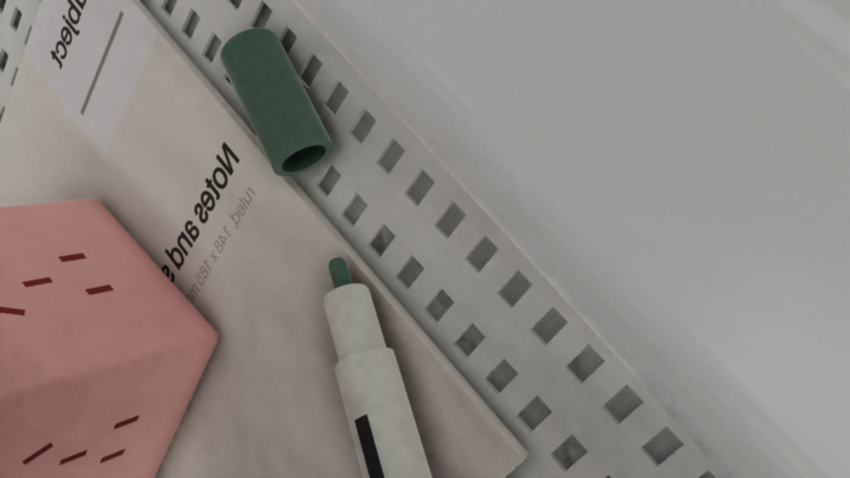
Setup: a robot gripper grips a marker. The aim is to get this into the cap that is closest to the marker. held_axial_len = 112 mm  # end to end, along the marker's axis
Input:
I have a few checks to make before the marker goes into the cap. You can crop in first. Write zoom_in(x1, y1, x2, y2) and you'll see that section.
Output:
zoom_in(220, 60, 570, 410)
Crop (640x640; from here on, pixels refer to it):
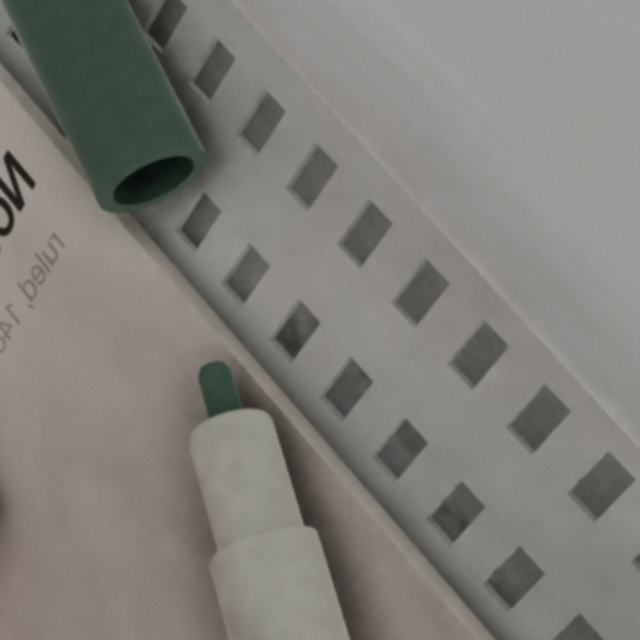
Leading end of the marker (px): (211, 364)
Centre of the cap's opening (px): (153, 180)
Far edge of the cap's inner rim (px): (160, 196)
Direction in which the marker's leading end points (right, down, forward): [-0.30, -0.86, 0.42]
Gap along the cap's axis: 21.5 mm
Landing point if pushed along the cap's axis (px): (135, 208)
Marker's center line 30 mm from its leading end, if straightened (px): (326, 598)
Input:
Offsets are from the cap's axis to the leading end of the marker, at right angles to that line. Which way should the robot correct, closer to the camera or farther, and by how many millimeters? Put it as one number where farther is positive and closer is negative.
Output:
-5.1 mm
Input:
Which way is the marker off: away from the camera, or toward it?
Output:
away
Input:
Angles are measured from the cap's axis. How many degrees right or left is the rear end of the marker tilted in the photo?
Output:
9.1° left.
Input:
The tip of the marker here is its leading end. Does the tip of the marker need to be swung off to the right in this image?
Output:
No.
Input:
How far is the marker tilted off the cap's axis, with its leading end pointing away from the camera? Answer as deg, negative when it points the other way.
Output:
+11.2
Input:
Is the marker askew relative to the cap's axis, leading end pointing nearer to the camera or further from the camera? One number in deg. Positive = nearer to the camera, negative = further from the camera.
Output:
-11.2
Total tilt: 14.4°
